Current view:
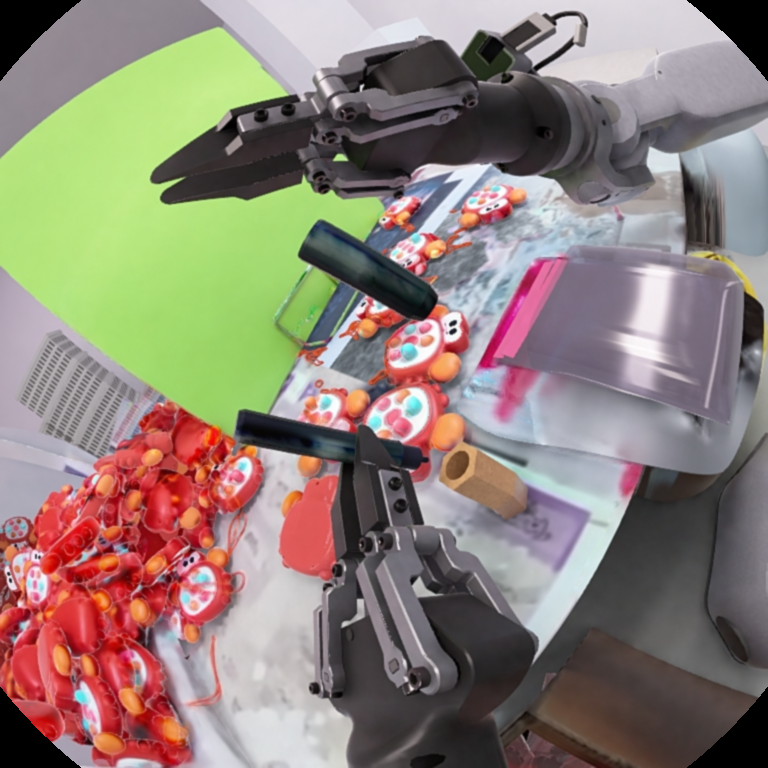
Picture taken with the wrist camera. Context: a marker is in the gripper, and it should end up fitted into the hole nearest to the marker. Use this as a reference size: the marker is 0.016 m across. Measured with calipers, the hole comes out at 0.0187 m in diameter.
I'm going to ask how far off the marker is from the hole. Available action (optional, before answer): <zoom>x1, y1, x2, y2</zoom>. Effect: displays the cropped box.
<zoom>300, 320, 520, 540</zoom>
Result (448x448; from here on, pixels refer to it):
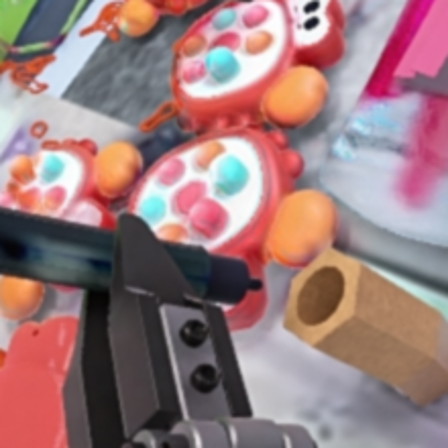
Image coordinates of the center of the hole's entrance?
(320, 295)
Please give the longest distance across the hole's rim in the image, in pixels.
66 px
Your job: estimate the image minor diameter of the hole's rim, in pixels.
41 px
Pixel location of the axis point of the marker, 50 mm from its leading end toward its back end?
(89, 257)
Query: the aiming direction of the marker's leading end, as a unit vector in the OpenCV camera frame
[0.87, 0.24, 0.44]
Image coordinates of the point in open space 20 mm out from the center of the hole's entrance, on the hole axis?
(270, 267)
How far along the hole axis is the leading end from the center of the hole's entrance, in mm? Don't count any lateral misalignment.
19.2 mm
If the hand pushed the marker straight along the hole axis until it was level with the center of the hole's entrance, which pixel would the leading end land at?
(310, 311)
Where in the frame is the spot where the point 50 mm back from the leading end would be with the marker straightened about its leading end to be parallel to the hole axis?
(108, 201)
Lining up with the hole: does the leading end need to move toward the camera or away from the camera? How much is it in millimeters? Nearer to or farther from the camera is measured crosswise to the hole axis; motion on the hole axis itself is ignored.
toward, 0.5 mm
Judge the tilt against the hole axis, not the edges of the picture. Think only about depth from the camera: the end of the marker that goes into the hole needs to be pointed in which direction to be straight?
Toward the camera
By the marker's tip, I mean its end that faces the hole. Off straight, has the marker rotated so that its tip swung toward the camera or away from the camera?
Away from the camera
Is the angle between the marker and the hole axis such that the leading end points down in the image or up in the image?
up
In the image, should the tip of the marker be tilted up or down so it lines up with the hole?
down
